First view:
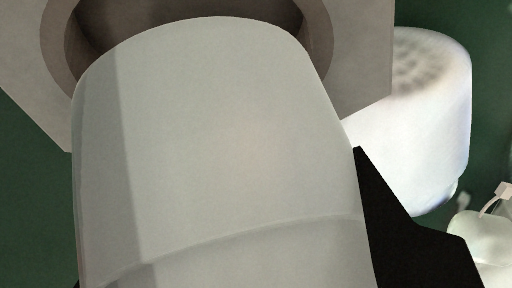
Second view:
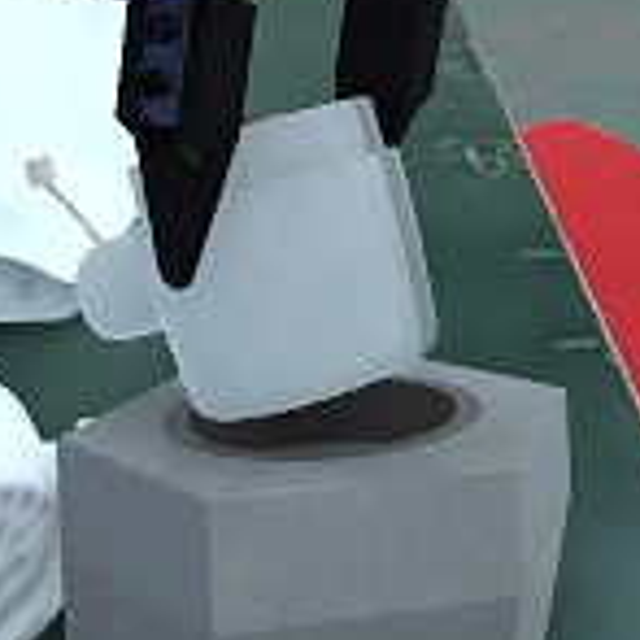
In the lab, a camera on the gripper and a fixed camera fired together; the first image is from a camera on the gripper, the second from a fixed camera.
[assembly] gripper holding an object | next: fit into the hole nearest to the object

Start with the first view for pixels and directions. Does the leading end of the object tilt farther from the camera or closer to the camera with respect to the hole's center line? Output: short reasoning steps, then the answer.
If it were straight, the object would be seen about 50° from end-on
It's seen about 60° from end-on
Its tail end leans 60 - 50 = 10° farther from the camera, so its leading end points closer to the camera
Answer: closer

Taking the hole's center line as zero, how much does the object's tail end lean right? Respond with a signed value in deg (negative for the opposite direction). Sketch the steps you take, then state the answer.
Leading end at (192, 82)
30 mm back along its center line: (222, 204)
If it were straight, that would be at (192, 198)
The difference has a component of 29.9 px right
At about 4.89 px/mm, that's 29.9 / 4.89 = 6.1 mm
Its tail end leans asin(6.1 / 30) = 12° that way, so its leading end points left
Answer: 12

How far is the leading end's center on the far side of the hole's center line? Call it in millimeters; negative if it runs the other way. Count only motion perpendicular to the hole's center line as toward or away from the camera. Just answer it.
0.1
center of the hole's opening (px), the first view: (192, 62)
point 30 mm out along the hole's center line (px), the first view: (192, 170)
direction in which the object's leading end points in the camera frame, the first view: [-0.26, -0.89, 0.37]
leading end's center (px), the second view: (321, 380)
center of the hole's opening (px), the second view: (323, 410)
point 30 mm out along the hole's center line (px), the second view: (318, 270)
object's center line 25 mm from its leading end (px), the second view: (289, 268)
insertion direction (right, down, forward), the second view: [0.04, 1.00, -0.01]
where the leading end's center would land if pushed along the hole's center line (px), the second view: (322, 410)
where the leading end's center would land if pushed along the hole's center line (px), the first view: (192, 62)
